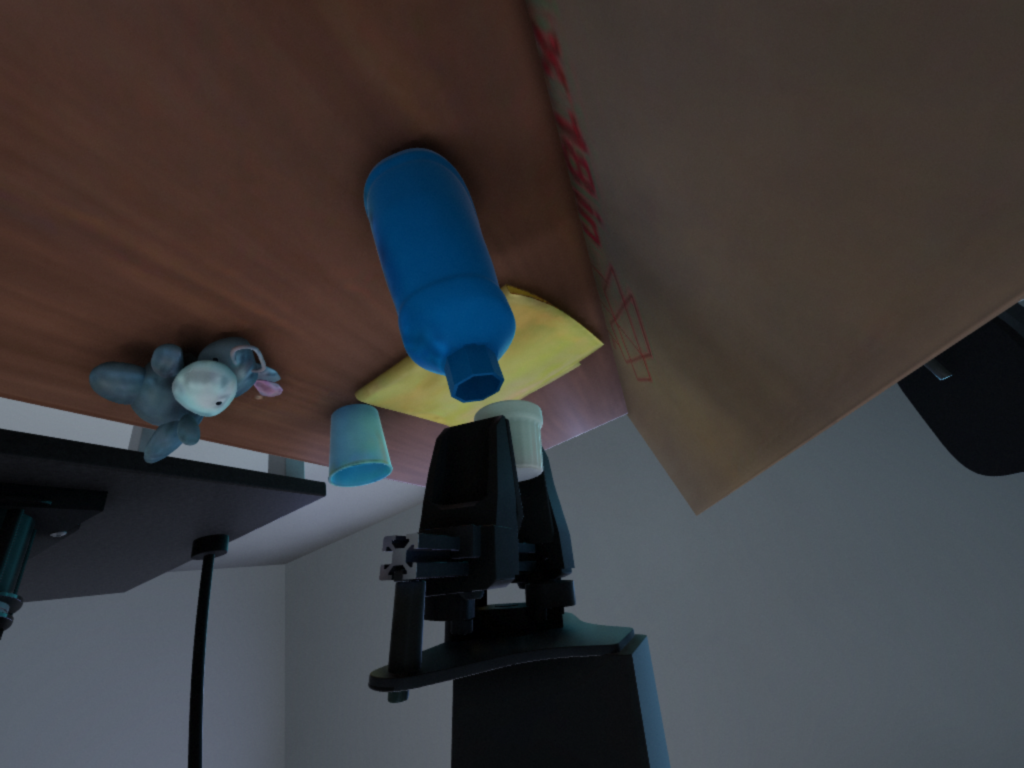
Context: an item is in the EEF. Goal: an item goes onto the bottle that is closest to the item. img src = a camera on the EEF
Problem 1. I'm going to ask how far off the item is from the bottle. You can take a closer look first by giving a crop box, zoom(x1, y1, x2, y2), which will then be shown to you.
zoom(430, 340, 570, 480)
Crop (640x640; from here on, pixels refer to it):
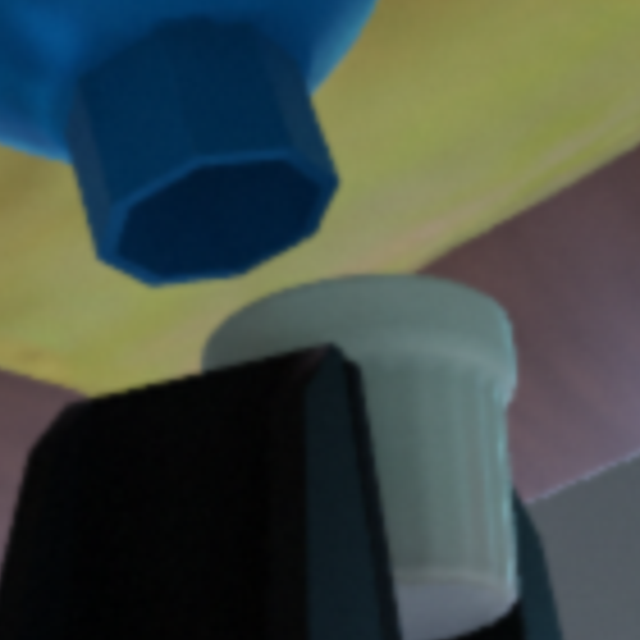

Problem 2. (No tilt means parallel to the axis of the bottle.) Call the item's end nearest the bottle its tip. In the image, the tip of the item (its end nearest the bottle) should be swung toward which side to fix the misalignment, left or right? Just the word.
left

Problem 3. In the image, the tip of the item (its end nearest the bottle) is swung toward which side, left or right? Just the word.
right

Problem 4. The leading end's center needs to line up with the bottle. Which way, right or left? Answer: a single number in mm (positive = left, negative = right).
8

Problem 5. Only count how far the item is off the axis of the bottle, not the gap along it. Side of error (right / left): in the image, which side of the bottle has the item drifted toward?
Right

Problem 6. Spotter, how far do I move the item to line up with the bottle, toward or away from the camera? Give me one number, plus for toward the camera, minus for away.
+9 mm

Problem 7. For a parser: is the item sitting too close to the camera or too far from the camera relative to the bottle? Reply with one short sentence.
It is too far from the camera.

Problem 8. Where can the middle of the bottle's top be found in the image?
[218, 220]

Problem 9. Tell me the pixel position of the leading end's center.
[354, 338]

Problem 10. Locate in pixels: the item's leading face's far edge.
[369, 396]

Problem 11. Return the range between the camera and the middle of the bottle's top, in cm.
13.5 cm

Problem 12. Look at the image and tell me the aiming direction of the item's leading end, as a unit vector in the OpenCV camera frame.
[-0.11, -0.87, 0.49]

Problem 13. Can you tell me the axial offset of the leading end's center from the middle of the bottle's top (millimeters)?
10 mm

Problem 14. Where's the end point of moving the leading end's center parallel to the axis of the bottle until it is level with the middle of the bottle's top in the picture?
[321, 240]
